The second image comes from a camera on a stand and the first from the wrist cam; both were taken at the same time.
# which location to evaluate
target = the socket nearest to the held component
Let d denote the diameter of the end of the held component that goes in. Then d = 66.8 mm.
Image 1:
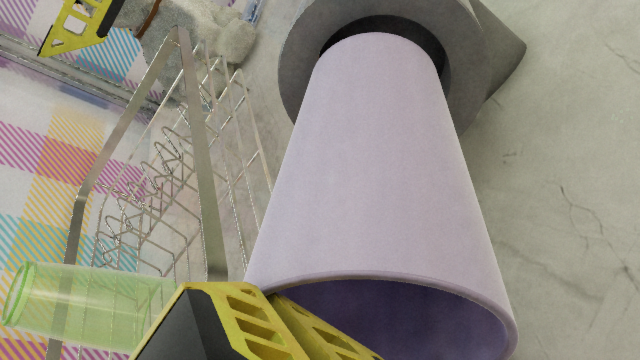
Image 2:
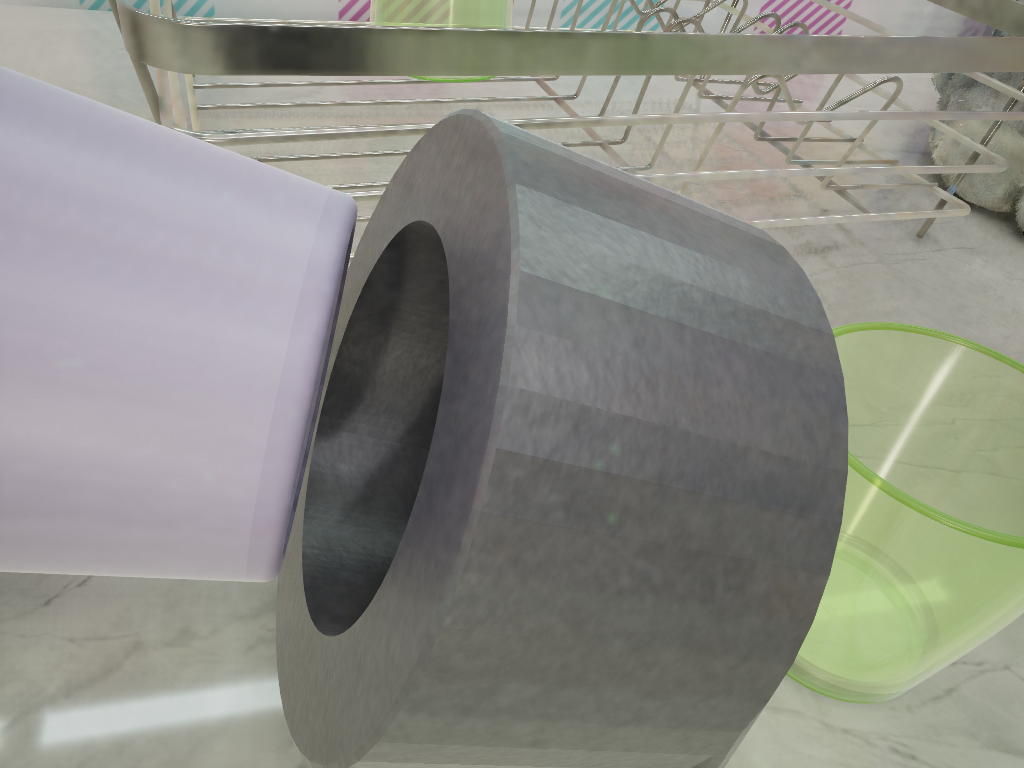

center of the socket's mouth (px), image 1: (380, 83)
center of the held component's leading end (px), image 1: (373, 86)
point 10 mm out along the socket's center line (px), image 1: (380, 92)
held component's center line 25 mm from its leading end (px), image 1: (372, 120)
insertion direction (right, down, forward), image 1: [0.11, -0.59, 0.80]
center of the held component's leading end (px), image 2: (320, 388)
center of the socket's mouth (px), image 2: (363, 420)
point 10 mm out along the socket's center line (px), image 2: (304, 407)
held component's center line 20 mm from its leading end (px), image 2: (189, 361)
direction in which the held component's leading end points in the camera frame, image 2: [0.96, 0.20, 0.21]
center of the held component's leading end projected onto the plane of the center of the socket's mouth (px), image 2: (372, 400)
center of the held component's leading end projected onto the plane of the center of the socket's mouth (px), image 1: (373, 78)
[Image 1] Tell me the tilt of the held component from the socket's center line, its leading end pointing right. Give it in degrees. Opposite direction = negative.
-1.1
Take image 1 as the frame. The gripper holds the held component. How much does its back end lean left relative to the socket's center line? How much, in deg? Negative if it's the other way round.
-1.1
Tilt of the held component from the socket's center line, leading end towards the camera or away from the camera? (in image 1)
towards
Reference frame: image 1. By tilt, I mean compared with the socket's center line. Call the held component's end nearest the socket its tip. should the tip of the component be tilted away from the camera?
yes
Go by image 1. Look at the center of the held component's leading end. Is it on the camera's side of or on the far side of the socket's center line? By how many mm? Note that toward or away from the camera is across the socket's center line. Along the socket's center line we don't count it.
2.7 mm to the camera's side
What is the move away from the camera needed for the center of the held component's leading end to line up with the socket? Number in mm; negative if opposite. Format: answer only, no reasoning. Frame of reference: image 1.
+2.7
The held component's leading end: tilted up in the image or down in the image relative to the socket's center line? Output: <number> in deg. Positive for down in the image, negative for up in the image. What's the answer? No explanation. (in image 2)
-1.4
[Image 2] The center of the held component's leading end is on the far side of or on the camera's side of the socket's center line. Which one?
camera's side
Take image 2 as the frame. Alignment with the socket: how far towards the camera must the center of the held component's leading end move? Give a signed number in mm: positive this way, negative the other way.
-2.6
